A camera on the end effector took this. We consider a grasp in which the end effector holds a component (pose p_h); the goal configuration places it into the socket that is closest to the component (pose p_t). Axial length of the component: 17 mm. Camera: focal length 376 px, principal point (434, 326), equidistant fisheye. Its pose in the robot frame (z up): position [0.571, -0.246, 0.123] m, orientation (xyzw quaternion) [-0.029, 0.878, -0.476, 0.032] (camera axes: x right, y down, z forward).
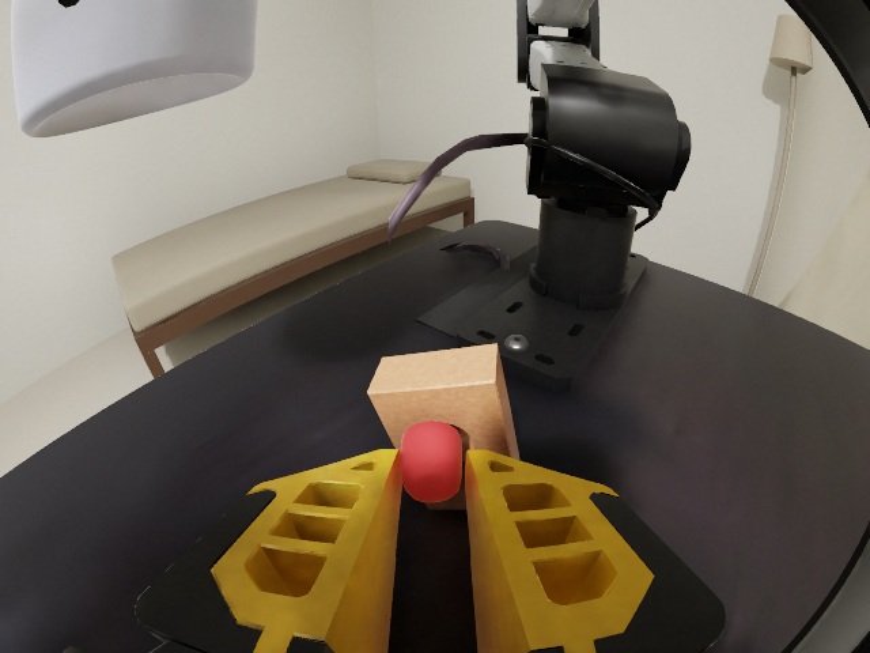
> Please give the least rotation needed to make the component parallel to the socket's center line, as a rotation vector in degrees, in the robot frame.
[-3, 0, -9]
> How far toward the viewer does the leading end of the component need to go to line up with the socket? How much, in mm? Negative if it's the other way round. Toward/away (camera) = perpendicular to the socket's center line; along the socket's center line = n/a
-4
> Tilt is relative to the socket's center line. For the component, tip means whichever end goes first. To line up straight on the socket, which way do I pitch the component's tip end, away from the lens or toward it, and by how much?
Toward the lens, 5°
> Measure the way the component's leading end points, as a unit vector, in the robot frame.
[0.08, -1.00, -0.06]
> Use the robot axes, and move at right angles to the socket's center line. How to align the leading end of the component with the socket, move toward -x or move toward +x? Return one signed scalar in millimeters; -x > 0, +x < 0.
2
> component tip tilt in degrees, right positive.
-9
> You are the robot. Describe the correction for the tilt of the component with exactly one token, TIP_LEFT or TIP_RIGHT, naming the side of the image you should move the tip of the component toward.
TIP_RIGHT
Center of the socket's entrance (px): (440, 444)
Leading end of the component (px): (431, 440)
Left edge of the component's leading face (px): (401, 437)
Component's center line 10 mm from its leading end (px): (431, 469)
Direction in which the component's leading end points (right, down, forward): [0.00, -0.50, 0.87]
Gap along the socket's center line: 2 mm
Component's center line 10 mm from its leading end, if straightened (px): (425, 470)
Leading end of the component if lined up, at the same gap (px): (439, 450)
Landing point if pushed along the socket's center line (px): (433, 434)
